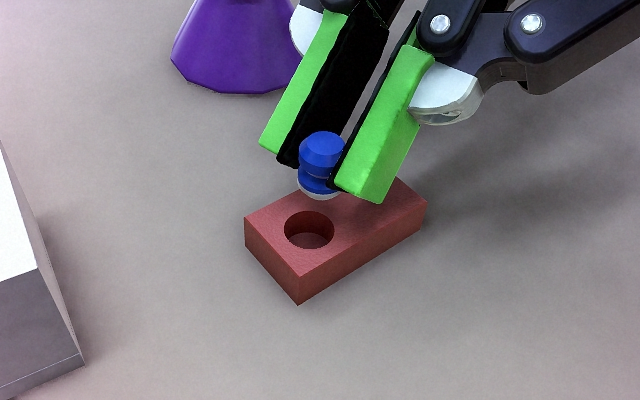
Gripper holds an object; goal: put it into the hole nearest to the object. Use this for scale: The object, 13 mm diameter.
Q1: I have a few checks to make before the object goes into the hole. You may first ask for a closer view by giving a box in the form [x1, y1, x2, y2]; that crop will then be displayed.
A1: [220, 130, 410, 320]
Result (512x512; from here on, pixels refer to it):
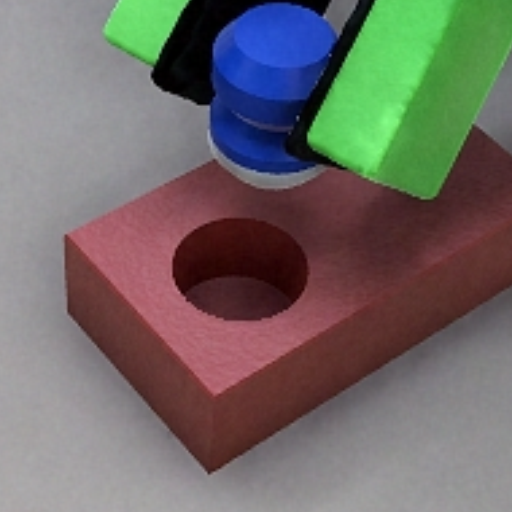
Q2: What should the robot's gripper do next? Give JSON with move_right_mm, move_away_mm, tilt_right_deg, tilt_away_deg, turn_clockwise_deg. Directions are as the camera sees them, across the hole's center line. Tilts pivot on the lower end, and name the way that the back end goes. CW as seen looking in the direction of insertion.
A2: {"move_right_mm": -2.2, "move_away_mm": -5.9, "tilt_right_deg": 0, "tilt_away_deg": 0, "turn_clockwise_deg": 0}
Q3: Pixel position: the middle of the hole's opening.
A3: [240, 267]
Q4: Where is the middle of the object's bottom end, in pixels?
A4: [271, 156]
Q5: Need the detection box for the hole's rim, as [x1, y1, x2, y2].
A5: [171, 217, 308, 321]
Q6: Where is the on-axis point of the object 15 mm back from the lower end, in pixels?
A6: [282, 43]
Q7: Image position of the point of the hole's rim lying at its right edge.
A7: [308, 273]
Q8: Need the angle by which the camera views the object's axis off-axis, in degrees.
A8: 45.6 degrees
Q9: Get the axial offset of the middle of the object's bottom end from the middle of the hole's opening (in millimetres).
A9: 11 mm
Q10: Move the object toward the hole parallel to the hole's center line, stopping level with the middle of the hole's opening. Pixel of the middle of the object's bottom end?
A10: [265, 227]
